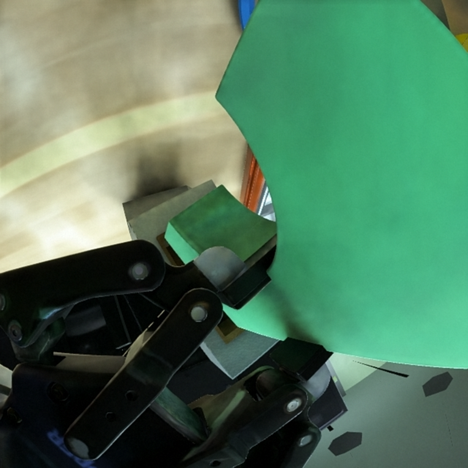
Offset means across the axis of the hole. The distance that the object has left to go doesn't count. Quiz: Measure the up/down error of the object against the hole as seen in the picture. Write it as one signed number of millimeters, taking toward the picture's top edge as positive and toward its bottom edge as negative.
+4.9 mm
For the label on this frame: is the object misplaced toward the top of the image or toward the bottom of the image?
Top
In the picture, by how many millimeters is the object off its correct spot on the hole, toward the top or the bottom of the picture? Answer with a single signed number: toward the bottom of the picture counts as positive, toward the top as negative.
-4.9 mm
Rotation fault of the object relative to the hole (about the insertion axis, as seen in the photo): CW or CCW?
CCW
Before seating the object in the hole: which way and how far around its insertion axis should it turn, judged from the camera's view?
clockwise 6°
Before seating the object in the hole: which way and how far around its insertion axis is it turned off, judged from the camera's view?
counterclockwise 6°
